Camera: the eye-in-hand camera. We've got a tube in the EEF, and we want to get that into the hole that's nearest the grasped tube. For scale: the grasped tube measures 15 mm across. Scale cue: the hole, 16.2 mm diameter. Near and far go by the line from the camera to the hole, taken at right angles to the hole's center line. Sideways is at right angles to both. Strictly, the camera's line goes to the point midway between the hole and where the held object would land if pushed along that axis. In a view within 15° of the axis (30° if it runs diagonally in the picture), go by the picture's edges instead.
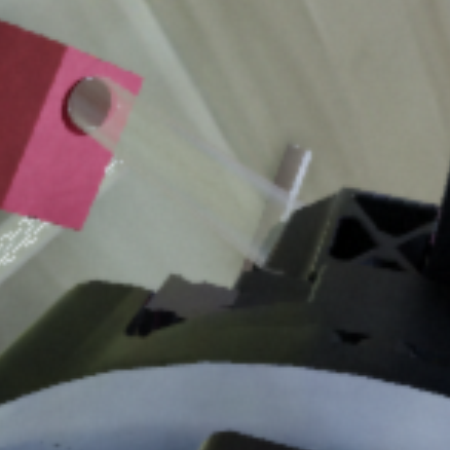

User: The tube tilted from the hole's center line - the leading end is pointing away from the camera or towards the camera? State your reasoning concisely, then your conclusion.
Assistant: If it were straight, the tube would be seen about 40° from end-on
It's seen about 26° from end-on
Its tail end leans 40 - 26 = 14° towards the camera, so its leading end points away from the camera
Final answer: away
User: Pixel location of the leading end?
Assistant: (94, 103)
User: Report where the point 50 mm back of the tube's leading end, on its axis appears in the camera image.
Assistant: (178, 162)
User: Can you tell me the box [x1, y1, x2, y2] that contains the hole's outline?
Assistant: [61, 76, 111, 135]
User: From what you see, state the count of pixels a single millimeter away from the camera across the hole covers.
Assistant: 2.9
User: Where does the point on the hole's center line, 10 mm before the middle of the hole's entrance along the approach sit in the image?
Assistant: (109, 116)
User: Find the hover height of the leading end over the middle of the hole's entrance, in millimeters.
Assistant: 3.1 mm
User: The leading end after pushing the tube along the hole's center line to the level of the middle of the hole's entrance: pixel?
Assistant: (87, 100)
